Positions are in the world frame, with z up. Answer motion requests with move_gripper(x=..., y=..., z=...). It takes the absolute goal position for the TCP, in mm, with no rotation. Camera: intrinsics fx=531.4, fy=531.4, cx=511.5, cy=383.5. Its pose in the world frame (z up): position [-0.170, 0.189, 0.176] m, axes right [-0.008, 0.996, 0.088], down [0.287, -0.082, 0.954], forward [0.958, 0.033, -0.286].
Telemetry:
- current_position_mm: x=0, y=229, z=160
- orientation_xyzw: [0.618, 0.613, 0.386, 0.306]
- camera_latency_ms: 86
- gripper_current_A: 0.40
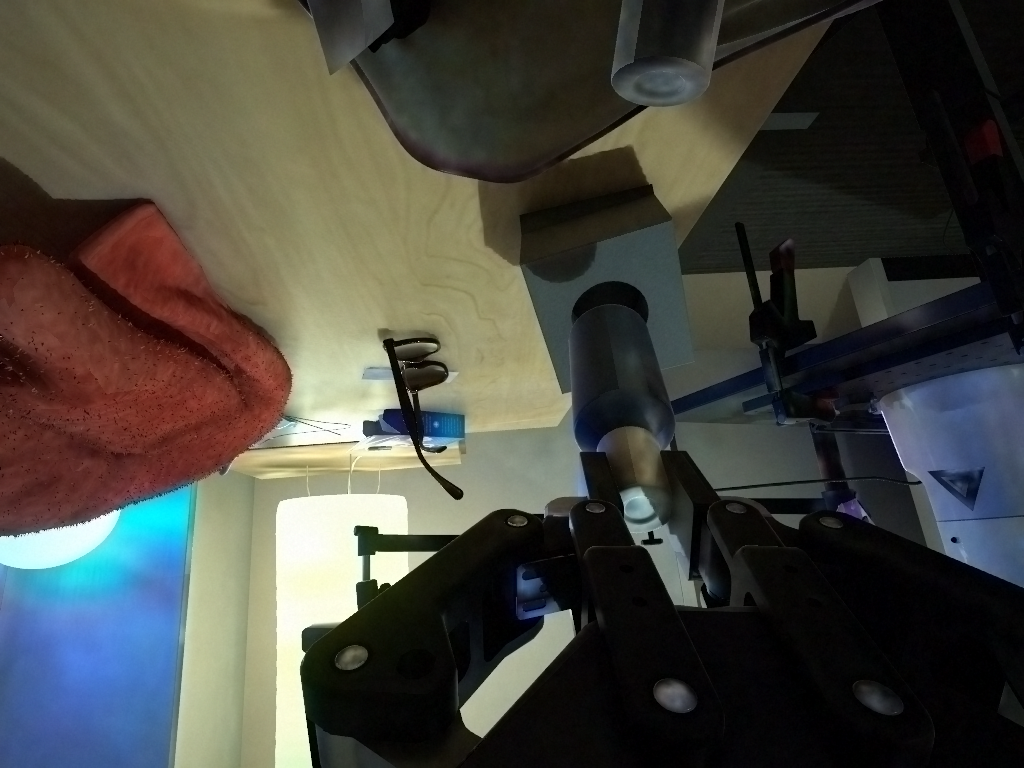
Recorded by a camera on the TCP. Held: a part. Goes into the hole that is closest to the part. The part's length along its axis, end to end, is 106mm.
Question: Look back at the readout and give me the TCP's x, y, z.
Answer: x=0, y=229, z=160

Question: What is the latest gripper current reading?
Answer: 0.40 A

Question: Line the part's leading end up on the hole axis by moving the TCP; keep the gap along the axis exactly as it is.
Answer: move_gripper(x=3, y=234, z=163)

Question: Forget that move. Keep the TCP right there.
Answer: move_gripper(x=0, y=229, z=160)
